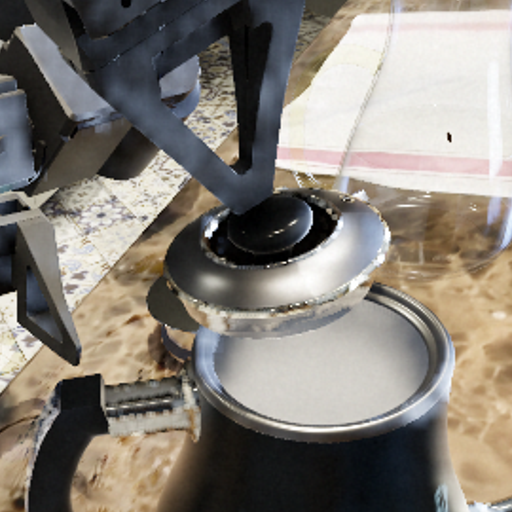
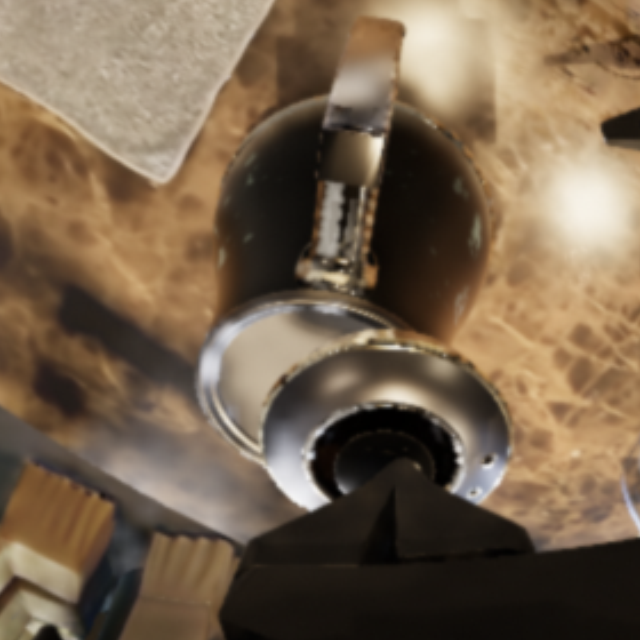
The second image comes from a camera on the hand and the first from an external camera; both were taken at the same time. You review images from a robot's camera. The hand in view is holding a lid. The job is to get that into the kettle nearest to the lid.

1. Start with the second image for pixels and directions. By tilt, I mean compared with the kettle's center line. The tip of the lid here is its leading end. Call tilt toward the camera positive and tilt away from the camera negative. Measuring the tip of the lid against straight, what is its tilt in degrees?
-6°
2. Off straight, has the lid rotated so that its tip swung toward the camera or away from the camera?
Away from the camera
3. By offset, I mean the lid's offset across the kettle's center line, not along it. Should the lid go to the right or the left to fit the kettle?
It should go to the left.
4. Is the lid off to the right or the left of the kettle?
It's off to the right.
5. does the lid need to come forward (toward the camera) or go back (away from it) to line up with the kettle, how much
back, 10.3 mm
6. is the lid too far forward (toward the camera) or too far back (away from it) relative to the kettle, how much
too far forward, 10.3 mm
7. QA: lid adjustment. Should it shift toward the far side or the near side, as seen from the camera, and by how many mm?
Far side, 10.3 mm
